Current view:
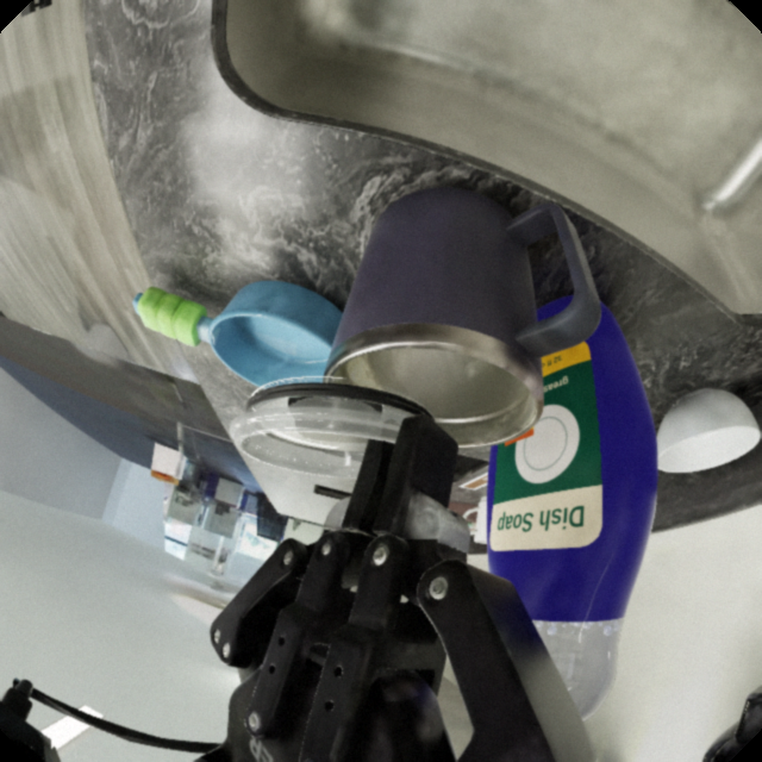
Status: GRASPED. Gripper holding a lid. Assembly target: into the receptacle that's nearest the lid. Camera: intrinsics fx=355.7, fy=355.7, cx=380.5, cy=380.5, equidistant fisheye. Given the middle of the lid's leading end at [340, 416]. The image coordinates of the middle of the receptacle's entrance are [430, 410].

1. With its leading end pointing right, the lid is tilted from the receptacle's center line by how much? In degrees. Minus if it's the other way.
-8
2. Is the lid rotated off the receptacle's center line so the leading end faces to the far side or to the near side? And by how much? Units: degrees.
Near side, 4°
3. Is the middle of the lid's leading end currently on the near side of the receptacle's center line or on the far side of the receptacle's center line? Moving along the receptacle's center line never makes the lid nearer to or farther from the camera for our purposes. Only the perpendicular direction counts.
Far side
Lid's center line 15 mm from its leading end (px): [337, 451]
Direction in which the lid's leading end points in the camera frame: [0.05, -0.90, 0.43]
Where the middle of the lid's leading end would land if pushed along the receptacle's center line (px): [343, 404]
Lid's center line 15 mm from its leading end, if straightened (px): [332, 449]
